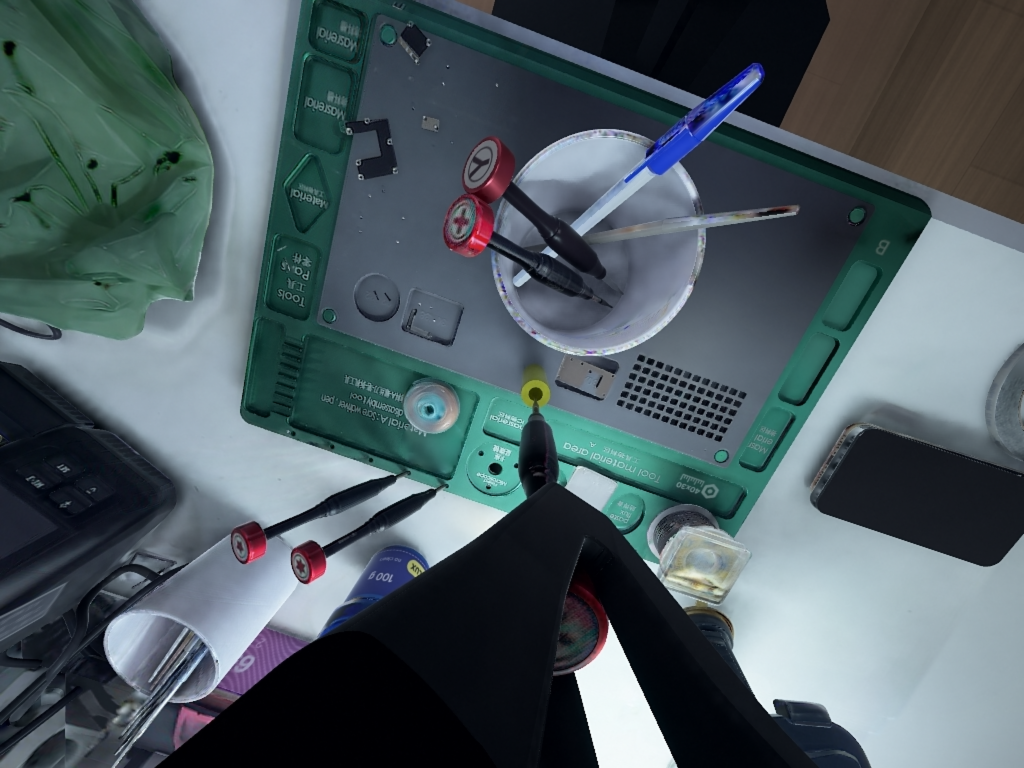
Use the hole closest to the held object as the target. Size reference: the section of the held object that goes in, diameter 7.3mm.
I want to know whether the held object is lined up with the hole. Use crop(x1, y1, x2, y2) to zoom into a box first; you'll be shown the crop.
crop(470, 350, 570, 450)
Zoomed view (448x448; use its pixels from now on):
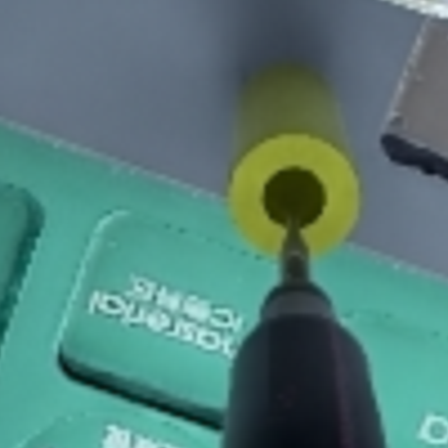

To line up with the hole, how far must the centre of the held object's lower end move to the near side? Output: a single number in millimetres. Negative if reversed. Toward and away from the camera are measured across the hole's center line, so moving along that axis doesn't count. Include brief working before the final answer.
Leading end at [292, 218], hole at [294, 198]
Gap along the axis ≈ 3.2 mm
Pushed straight in, it lands at [292, 211]
Its miss has a component of 13.2 px to the far side
Scale that way ≈ 7.78 px/mm
Offset = 13.2 / 7.78 = 1.7 mm
Final answer: 1.7
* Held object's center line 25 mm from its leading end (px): [295, 281]
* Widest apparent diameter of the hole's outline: 65 px
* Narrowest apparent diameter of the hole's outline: 62 px
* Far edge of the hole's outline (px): [296, 229]
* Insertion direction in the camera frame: [0.05, -0.23, 0.97]
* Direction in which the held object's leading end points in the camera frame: [0.06, -0.22, 0.97]
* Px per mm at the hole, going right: 8.1
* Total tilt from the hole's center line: 1 deg
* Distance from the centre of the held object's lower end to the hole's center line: 1.7 mm
